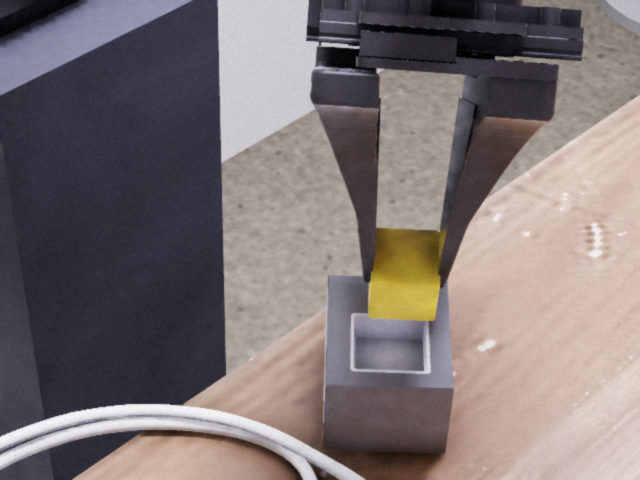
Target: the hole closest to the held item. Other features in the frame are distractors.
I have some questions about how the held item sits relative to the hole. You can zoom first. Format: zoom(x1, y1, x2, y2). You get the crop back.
zoom(290, 210, 480, 400)
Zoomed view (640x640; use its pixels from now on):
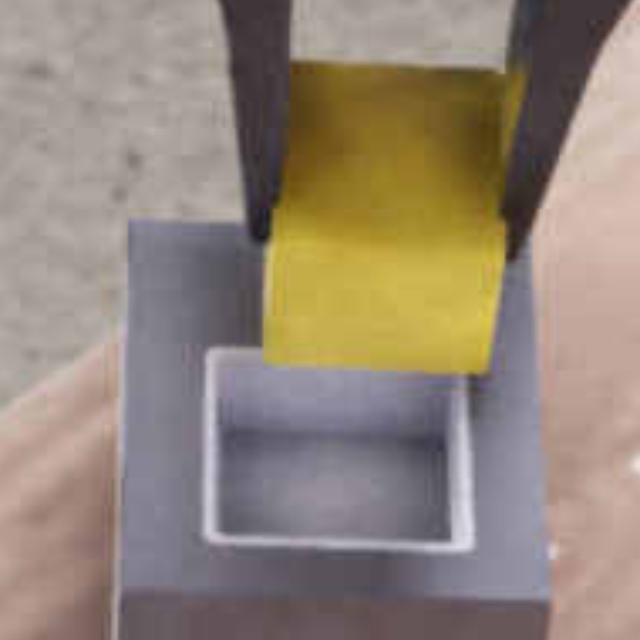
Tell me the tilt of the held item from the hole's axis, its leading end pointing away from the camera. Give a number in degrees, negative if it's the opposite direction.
10.7
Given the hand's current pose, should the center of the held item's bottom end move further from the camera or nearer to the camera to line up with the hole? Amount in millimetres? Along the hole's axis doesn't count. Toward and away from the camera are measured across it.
nearer, 21.2 mm
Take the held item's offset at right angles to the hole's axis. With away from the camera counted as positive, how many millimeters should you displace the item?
-21.2 mm
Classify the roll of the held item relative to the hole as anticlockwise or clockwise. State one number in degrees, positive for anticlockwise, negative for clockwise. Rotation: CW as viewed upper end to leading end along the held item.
-0.6
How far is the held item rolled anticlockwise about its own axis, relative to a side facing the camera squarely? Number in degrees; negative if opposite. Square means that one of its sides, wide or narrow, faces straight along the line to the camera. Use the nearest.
5.3
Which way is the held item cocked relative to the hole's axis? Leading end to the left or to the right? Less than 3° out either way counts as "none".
none
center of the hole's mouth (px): [337, 447]
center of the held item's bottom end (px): [375, 280]
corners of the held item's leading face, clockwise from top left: [266, 183], [486, 193], [487, 378], [262, 368]
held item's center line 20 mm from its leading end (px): [387, 178]
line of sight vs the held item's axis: 33.9°
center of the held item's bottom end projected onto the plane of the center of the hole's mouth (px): [372, 312]
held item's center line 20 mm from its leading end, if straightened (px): [387, 152]
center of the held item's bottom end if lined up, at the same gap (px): [340, 415]
